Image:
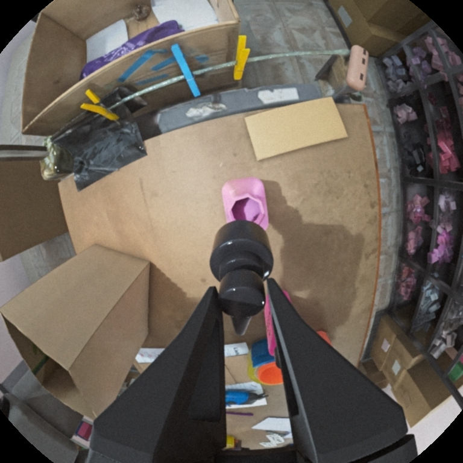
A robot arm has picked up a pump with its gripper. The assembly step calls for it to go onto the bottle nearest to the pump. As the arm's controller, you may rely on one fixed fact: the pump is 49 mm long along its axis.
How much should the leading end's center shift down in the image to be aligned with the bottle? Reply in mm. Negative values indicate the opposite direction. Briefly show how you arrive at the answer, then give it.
Leading end at (241, 245), bottle at (246, 213)
Gap along the axis ≈ 37.0 mm
Pushed straight on, it lands at (241, 230)
Its miss has a component of 16.3 px down in the image
Scale that way ≈ 1.22 px/mm
Offset = 16.3 / 1.22 = 13.4 mm
So: -13.4
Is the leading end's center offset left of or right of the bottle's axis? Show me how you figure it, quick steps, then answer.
Leading end at (241, 245), bottle at (246, 213)
Gap along the axis ≈ 37.0 mm
Pushed straight on, it lands at (241, 230)
Its miss has a component of 5.0 px left
Scale that way ≈ 1.25 px/mm
Offset = 5.0 / 1.25 = 4.0 mm
So: left
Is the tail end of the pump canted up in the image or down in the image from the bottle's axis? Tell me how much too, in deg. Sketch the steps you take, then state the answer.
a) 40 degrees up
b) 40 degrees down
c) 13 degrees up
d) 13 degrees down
Leading end at (241, 245)
30 mm back along its center line: (241, 276)
If it were straight, that would be at (241, 265)
The difference has a component of 11.7 px down in the image
At about 1.79 px/mm, that's 11.7 / 1.79 = 6.5 mm
Its tail end leans asin(6.5 / 30) = 13° that way, so its leading end points up in the image
So: d
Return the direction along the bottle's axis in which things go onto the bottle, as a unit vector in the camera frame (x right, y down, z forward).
[0.04, -0.27, 0.96]
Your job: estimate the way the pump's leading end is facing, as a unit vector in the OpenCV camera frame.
[0.04, -0.47, 0.88]
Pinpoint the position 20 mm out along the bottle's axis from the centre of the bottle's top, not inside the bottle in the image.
(247, 218)
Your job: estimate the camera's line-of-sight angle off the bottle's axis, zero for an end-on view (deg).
10 degrees
